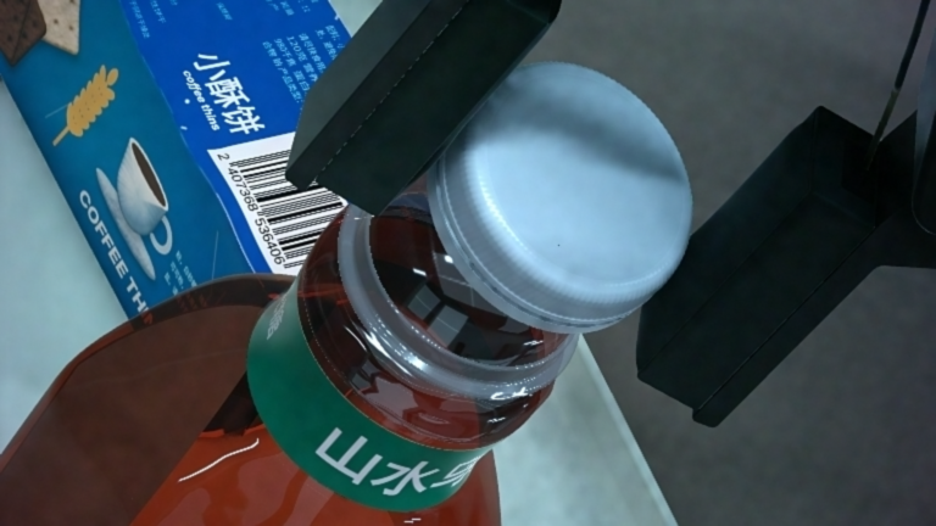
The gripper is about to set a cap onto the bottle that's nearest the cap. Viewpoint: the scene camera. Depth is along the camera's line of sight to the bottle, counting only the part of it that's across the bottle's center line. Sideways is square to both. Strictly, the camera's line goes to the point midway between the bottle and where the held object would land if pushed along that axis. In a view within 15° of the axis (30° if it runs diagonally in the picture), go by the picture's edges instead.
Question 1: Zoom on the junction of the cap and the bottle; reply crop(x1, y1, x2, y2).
crop(270, 0, 710, 440)
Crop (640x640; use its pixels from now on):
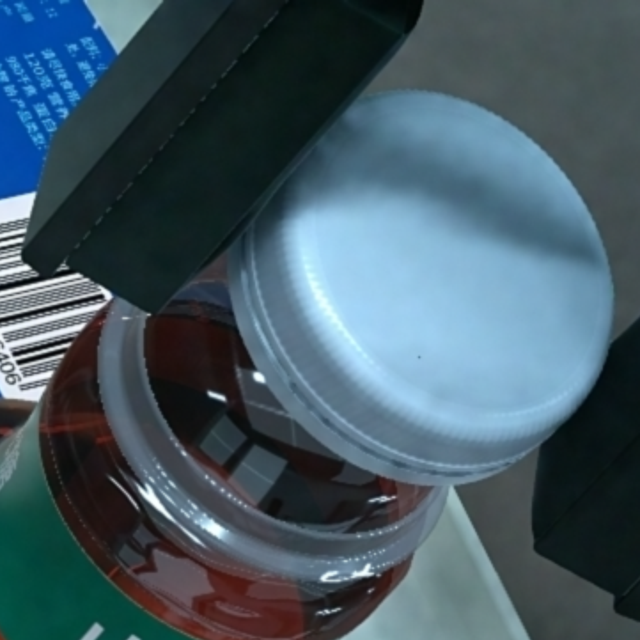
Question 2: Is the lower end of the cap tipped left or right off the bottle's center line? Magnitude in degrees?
left, 7°
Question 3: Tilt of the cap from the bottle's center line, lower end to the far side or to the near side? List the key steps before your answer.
If it were straight, the cap would be seen about 46° from end-on
It's seen about 39° from end-on
Its top leans 46 - 39 = 7° to the near side, so its lower end points to the far side
Answer: far side
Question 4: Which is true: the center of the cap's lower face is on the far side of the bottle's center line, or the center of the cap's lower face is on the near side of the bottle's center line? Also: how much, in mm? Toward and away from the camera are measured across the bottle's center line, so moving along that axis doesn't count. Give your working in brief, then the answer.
Lower end at (399, 304), bottle at (338, 336)
Gap along the axis ≈ 7.1 mm
Pushed straight on, it lands at (367, 341)
Its miss has a component of 15.0 px to the far side
Scale that way ≈ 6.88 px/mm
Offset = 15.0 / 6.88 = 2.2 mm
Answer: far side, 2.2 mm
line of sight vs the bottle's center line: 45°
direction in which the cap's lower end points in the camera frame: [-0.48, 0.38, 0.79]
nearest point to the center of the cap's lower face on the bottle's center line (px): (370, 299)
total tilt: 10°
